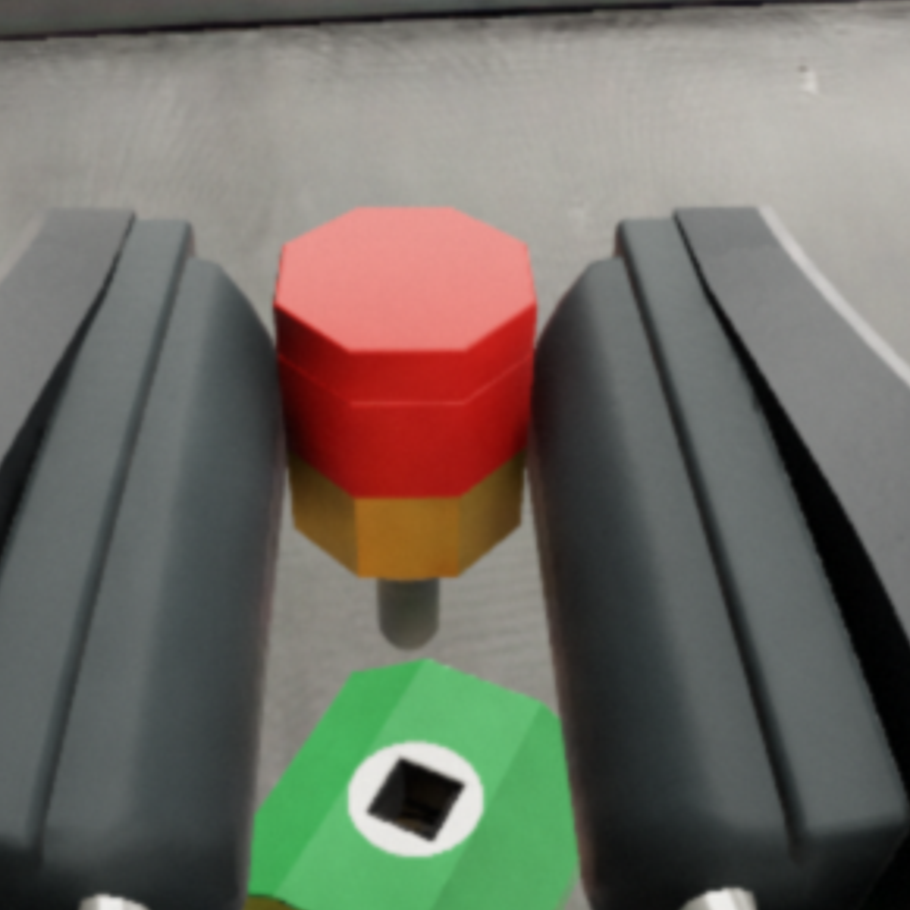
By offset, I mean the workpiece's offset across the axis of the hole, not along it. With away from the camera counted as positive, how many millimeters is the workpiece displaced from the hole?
2.9 mm

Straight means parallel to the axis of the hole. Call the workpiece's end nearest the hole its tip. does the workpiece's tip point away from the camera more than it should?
no

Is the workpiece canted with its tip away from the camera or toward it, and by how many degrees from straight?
Tip toward the camera, 2°
